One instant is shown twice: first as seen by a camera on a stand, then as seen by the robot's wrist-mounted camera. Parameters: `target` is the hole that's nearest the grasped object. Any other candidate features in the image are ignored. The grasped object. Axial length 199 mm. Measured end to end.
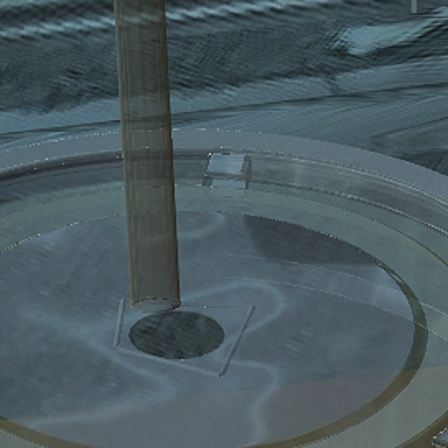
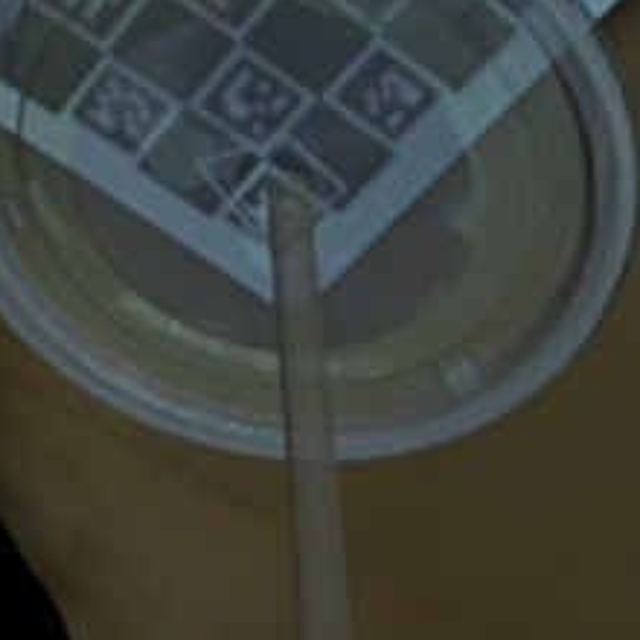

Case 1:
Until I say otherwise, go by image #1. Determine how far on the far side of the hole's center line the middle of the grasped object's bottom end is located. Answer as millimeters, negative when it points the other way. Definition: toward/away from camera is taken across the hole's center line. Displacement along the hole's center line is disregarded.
1.4
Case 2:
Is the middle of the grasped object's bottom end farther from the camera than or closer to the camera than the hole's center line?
farther
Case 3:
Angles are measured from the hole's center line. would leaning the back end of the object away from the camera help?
no
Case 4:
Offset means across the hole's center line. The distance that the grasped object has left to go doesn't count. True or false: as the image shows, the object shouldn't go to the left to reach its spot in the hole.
True
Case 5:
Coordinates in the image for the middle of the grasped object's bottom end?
(155, 305)
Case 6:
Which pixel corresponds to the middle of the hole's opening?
(189, 330)
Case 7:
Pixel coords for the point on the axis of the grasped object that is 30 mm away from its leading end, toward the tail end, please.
(142, 55)
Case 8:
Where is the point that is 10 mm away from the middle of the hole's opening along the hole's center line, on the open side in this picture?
(187, 256)
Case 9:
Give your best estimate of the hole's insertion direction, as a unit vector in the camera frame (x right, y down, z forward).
[0.04, 0.86, 0.50]
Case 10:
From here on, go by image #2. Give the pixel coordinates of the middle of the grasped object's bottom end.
(287, 189)
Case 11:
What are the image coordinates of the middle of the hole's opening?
(265, 190)
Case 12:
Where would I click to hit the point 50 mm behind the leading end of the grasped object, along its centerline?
(310, 448)
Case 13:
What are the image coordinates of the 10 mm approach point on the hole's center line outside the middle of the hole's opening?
(253, 227)
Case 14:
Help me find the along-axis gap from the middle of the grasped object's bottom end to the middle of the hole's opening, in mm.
2.8 mm
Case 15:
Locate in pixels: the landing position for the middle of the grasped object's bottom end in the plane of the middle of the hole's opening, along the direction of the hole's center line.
(289, 179)
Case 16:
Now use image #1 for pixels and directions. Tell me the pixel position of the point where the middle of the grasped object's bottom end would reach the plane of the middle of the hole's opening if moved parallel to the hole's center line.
(156, 326)
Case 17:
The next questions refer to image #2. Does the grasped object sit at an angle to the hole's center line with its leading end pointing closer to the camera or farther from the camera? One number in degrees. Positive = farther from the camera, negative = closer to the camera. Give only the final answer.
-4.9
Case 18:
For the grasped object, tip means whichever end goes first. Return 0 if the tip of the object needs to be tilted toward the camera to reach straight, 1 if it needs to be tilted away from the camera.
1
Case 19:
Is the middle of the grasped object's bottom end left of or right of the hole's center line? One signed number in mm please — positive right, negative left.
2.8
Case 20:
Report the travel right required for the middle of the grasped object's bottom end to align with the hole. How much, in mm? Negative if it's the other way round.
-2.8
